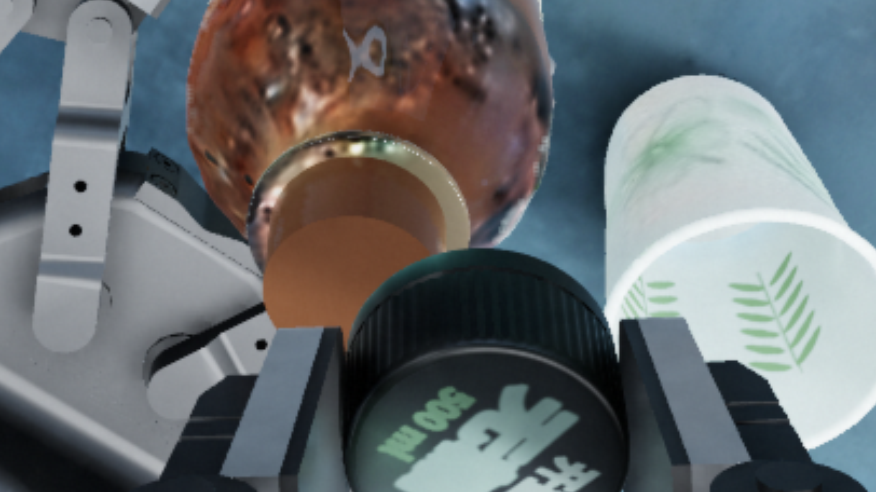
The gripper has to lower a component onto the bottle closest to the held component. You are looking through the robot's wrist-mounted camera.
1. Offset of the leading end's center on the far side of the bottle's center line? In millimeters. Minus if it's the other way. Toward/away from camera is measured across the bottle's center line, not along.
-14.1
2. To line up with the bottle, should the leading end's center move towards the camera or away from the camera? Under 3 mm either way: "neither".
away
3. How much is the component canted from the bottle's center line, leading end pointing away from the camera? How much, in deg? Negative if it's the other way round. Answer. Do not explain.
1
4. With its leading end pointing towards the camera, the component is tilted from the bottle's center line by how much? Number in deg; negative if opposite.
-1
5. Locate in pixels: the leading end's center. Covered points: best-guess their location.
(480, 359)
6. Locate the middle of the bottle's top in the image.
(352, 293)
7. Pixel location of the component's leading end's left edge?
(346, 352)
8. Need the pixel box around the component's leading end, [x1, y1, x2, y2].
[346, 246, 614, 465]
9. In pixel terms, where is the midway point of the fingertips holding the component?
(483, 435)
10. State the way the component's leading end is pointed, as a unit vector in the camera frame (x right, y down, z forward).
[0.01, -0.36, 0.93]
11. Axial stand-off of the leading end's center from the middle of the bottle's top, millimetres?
29.0 mm
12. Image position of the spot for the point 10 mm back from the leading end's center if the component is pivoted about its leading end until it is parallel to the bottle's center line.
(481, 421)
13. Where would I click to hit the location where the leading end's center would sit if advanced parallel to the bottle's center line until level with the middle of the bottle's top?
(479, 214)
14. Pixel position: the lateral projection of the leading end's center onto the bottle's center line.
(332, 446)
